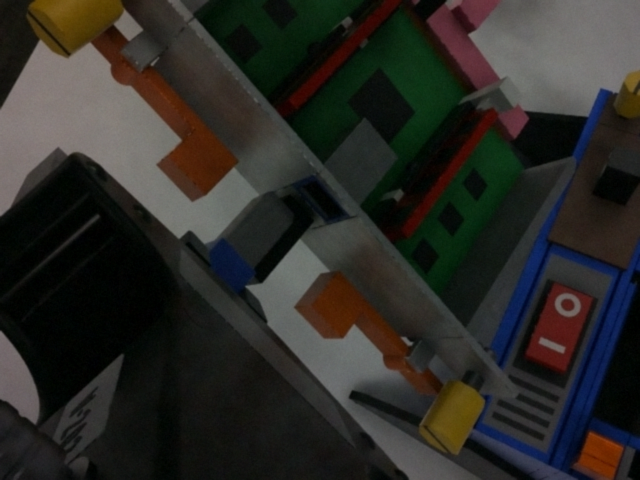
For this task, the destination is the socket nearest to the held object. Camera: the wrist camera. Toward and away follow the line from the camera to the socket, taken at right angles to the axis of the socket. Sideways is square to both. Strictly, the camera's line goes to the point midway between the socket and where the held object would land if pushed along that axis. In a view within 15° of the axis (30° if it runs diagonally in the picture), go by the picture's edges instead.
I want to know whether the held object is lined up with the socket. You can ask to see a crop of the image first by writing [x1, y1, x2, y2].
[180, 110, 370, 300]
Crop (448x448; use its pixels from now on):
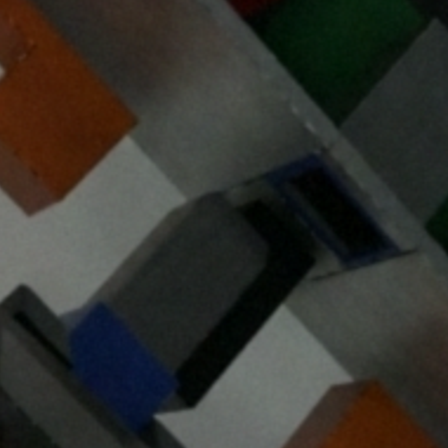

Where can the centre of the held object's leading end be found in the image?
(231, 222)

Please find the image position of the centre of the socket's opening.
(332, 214)

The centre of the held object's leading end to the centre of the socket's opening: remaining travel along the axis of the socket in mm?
8.6 mm

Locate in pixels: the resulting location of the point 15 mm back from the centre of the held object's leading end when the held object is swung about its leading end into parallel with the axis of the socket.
(158, 303)

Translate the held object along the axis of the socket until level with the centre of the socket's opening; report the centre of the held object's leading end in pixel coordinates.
(270, 178)

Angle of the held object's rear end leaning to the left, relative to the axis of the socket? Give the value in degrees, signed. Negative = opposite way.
0

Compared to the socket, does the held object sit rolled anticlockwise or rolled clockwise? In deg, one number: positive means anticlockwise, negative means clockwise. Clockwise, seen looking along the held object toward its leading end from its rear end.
-1

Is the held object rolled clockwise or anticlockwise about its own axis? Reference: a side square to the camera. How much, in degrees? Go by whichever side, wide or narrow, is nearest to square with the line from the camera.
14 degrees clockwise

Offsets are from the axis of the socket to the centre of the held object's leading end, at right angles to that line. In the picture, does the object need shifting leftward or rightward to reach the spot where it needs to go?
It needs shifting rightward.

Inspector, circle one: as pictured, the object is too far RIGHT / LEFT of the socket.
Left

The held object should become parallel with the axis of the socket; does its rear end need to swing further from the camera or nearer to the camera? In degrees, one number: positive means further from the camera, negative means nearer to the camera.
2

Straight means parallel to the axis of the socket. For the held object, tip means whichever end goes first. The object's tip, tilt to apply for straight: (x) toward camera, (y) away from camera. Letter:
x
